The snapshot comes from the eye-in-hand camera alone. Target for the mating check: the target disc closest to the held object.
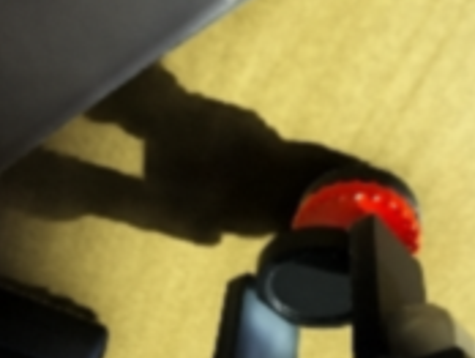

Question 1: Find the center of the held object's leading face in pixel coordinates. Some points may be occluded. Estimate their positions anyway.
(320, 270)
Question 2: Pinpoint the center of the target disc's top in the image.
(354, 246)
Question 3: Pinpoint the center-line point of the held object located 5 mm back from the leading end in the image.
(320, 286)
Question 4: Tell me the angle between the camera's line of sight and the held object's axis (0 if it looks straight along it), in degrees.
49.8 deg
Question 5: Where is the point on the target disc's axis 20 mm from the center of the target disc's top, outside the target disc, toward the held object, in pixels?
(353, 304)
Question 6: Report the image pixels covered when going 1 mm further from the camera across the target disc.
3.1
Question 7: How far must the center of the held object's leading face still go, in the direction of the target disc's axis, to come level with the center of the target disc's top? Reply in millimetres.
6 mm
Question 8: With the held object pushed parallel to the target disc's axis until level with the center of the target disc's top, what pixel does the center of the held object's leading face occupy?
(322, 254)
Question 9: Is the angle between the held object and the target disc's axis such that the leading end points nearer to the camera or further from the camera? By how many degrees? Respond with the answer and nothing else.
Nearer, 7.8 deg
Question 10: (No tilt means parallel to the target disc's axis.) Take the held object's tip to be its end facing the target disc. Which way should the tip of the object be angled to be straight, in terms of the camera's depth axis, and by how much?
Away from the camera, 7.8°
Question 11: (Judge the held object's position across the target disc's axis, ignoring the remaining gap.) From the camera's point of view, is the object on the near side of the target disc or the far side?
The far side.
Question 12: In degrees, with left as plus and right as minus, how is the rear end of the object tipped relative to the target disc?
-3.5°
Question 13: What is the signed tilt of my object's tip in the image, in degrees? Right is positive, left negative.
-3.5°
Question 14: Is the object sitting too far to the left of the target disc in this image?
Yes
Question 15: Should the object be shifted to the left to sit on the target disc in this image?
No
